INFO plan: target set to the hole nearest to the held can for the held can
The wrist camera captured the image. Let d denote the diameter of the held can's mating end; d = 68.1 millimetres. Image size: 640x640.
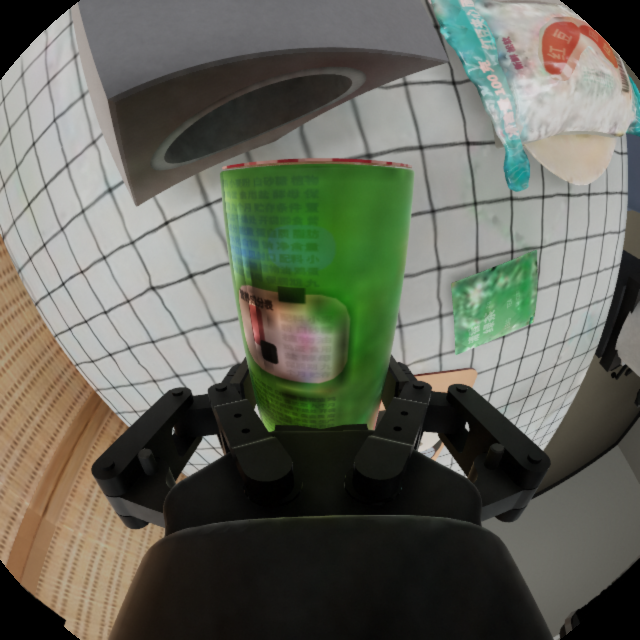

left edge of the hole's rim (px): (174, 163)

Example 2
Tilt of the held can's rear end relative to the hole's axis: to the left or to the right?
left
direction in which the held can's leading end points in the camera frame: [-0.01, -0.85, -0.53]
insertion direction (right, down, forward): [-0.36, -0.78, -0.52]

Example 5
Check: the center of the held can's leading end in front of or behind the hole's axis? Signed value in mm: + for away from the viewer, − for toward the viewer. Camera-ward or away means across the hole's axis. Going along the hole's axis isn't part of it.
0
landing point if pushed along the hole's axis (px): (293, 104)
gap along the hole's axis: 23 mm
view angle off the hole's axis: 78°
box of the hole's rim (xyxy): [164, 74, 352, 163]
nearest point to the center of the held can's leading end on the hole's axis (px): (282, 174)
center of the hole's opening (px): (257, 119)
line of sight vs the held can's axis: 89°
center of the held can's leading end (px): (317, 160)
